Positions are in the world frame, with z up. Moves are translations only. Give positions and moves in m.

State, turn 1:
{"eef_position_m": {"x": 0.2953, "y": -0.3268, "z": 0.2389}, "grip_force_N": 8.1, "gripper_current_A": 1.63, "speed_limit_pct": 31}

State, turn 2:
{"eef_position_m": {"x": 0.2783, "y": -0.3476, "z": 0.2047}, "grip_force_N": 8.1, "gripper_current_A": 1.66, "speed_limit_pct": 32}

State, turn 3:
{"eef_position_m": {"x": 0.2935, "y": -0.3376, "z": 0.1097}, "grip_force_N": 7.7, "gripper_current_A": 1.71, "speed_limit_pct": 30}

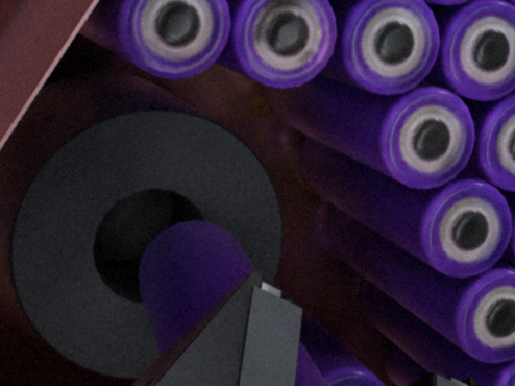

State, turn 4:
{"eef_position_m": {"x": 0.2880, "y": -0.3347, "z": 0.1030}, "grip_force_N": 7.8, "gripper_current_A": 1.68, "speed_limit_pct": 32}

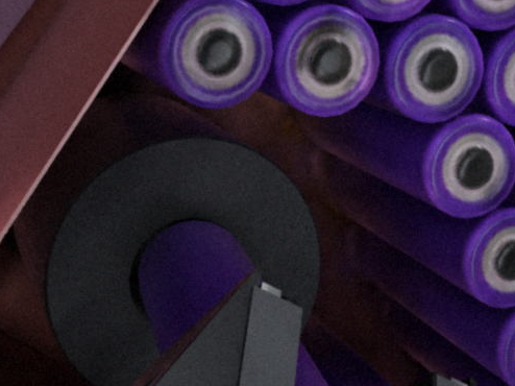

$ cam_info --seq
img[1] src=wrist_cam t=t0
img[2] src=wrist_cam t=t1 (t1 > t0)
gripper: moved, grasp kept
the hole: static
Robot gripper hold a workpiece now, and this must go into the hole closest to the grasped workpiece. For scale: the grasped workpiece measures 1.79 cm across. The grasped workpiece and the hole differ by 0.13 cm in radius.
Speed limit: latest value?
32%
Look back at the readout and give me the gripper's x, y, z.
{"x": 0.2880, "y": -0.3347, "z": 0.1030}
